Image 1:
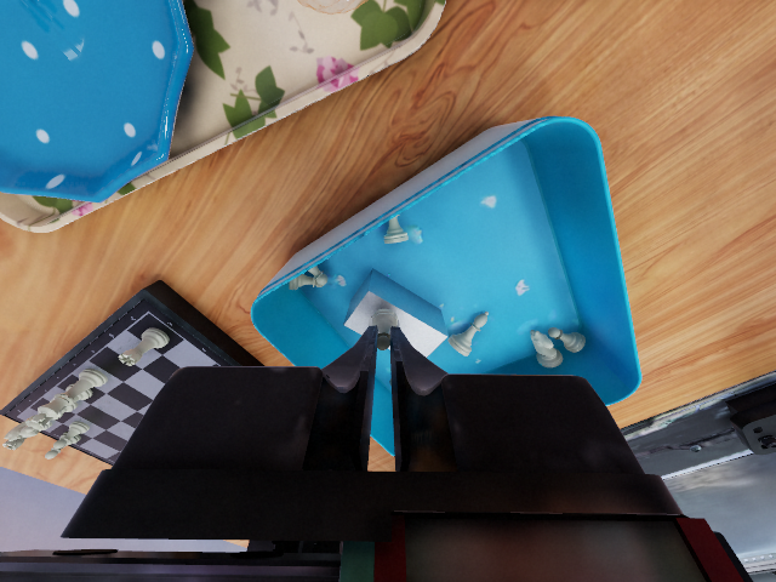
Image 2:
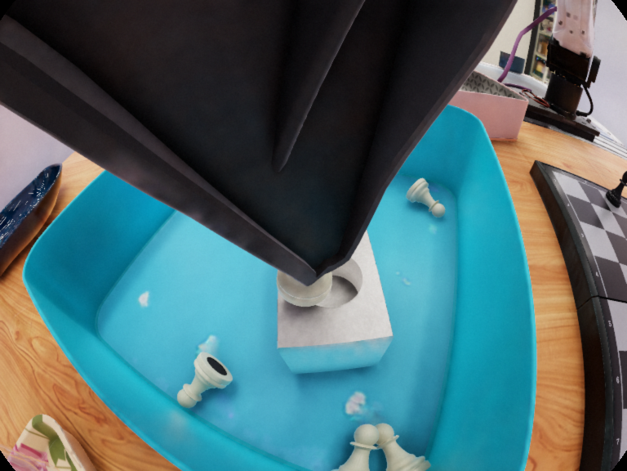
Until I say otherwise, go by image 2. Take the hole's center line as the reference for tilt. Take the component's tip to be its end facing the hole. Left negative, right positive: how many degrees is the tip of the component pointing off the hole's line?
-9°
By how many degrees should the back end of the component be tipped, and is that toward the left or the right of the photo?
9°, toward the left.
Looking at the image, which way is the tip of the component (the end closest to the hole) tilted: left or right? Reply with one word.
left
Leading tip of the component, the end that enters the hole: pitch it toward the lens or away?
Away
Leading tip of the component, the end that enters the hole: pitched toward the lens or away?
Toward the lens
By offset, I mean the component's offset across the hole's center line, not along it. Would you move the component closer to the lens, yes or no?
No
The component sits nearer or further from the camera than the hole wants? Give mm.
Nearer, 4.0 mm.
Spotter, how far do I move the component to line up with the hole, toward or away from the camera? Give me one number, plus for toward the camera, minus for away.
-4.0 mm
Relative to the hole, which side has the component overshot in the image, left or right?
Left
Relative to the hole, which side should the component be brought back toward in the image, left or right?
Right
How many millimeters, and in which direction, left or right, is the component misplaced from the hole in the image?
8.1 mm, left
